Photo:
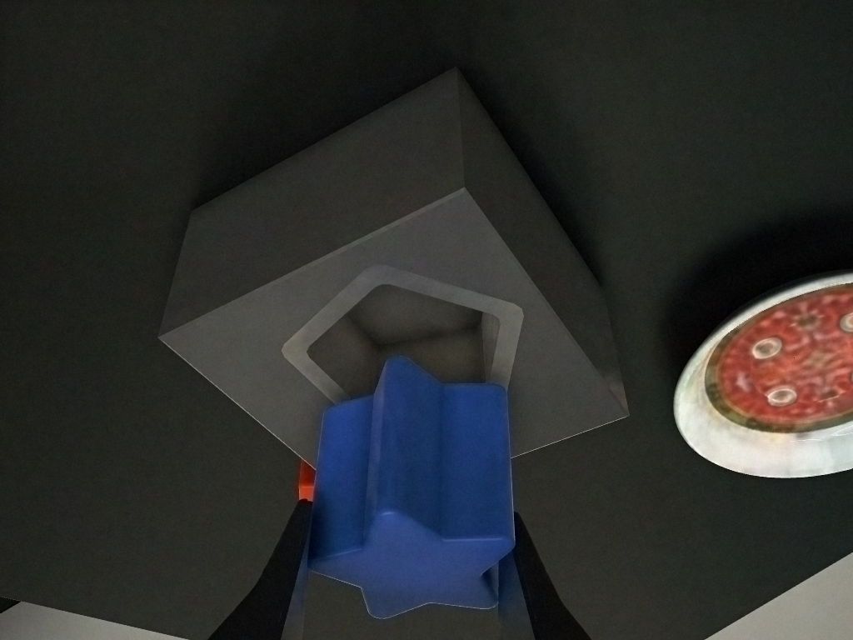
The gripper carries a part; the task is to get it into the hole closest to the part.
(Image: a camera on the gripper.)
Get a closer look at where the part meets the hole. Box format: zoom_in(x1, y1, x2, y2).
zoom_in(170, 160, 650, 640)
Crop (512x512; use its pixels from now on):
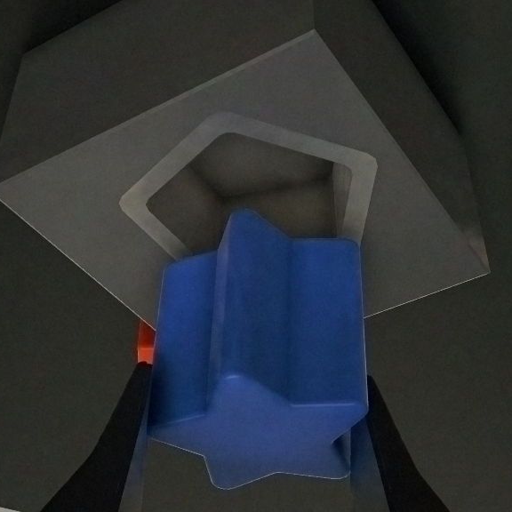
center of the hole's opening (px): x=255, y=209
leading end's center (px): x=266, y=274
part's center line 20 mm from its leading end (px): x=264, y=351
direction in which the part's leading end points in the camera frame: [0.02, -0.71, 0.70]
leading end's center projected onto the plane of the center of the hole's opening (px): x=266, y=257
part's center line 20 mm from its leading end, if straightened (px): x=267, y=351

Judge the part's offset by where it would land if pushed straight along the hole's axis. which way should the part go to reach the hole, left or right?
left

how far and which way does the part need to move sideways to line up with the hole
2 mm left

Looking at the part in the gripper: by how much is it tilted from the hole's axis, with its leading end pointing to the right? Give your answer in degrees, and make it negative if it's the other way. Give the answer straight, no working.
2

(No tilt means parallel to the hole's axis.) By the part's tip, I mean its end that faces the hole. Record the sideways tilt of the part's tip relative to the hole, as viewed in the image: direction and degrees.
Right, 2°

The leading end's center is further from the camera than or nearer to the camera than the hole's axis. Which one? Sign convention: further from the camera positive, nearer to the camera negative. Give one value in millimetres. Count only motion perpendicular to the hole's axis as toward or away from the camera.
16

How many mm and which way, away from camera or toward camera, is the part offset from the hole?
16 mm away from the camera.

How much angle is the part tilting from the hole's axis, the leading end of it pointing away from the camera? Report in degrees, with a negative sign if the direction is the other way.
0

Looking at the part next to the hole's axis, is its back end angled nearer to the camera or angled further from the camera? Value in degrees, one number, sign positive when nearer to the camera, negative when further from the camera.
0
